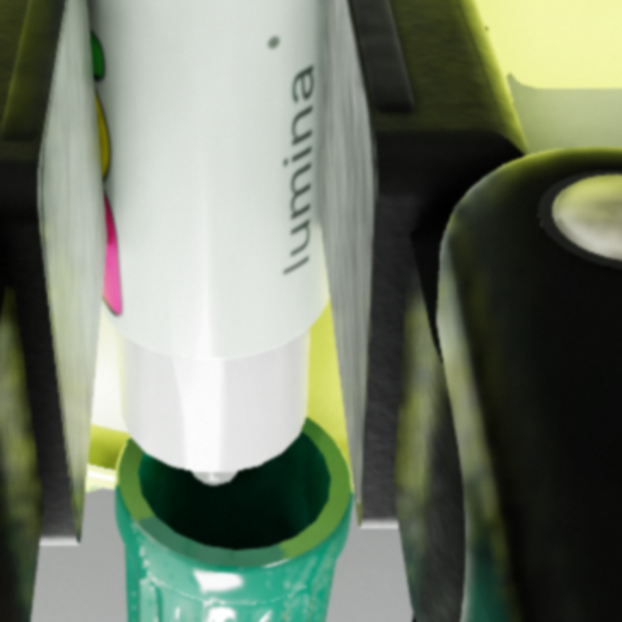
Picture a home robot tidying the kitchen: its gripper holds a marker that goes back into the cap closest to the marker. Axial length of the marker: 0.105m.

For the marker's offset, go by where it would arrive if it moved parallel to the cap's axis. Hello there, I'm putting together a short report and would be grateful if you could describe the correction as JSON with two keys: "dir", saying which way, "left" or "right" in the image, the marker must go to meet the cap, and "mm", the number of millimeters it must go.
{"dir": "right", "mm": 1.4}
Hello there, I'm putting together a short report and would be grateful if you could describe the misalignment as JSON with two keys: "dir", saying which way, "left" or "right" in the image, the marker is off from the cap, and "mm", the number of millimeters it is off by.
{"dir": "left", "mm": 1.4}
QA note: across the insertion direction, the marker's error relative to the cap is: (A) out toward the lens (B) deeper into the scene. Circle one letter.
A
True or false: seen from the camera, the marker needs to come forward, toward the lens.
False
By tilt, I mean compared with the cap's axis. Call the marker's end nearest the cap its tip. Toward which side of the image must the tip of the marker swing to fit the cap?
Left
